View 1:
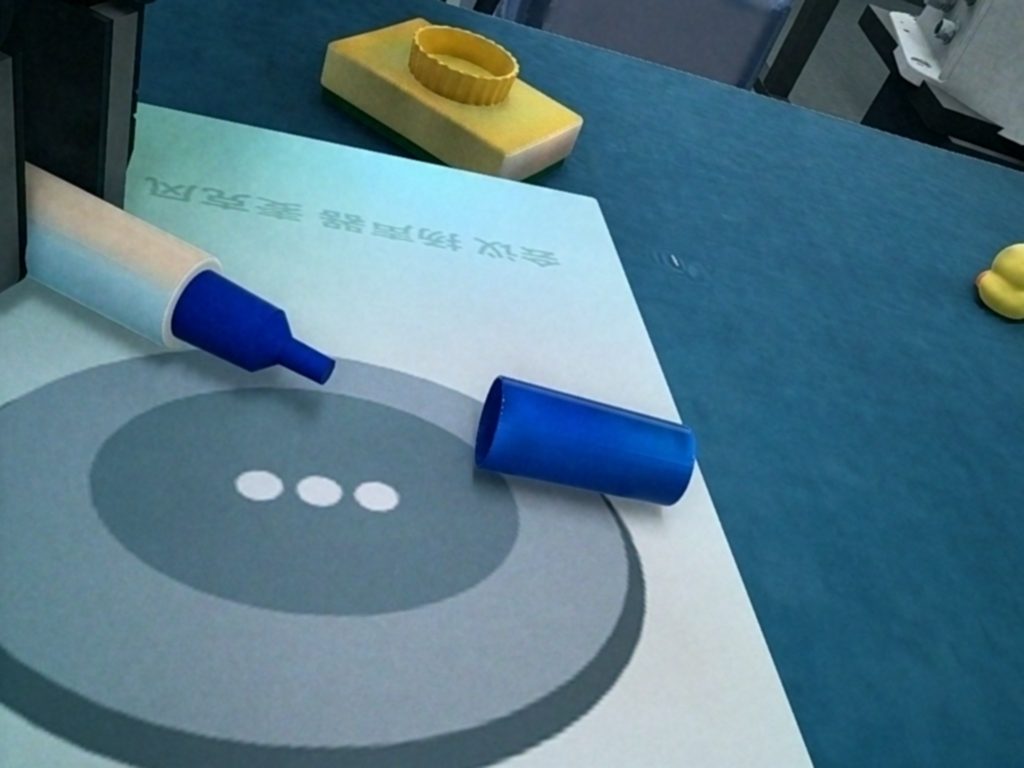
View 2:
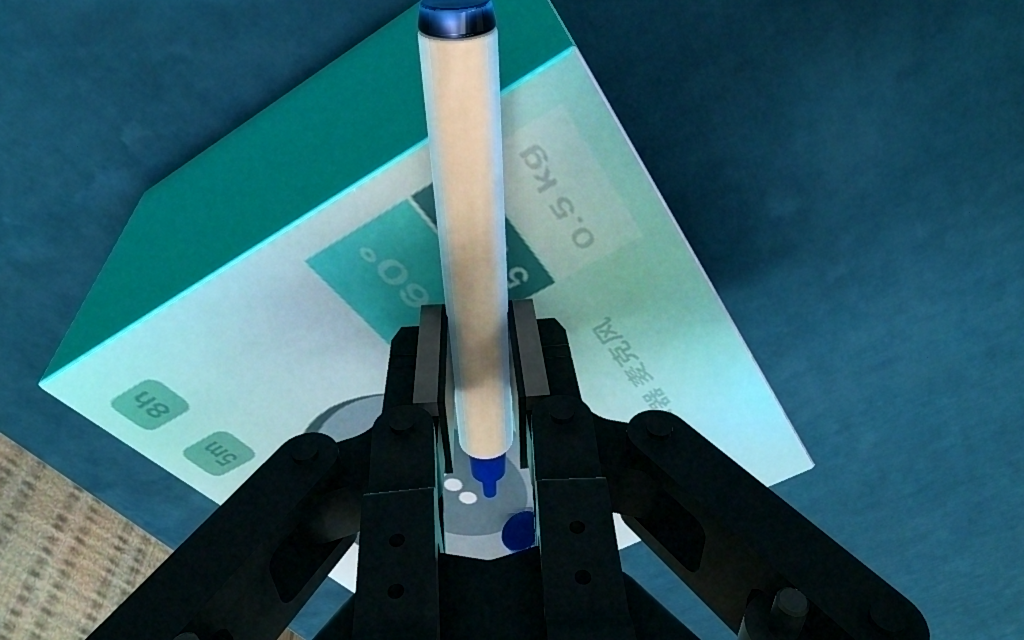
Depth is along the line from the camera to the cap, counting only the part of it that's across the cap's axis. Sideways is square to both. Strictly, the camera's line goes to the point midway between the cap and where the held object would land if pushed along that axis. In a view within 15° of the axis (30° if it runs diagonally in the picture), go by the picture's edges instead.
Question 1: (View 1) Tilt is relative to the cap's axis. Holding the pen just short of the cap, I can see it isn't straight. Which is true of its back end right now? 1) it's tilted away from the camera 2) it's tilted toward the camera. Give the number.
1
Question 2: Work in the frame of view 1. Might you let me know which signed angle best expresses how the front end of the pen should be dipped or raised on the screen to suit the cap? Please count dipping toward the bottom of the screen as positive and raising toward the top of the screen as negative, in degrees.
-13°
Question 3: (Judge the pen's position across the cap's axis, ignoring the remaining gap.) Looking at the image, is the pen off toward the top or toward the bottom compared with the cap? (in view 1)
It's off toward the top of the image.
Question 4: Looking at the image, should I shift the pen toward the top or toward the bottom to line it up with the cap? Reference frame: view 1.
Shift it toward the bottom of the image.
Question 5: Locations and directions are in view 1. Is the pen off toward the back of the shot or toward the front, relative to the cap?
Toward the front
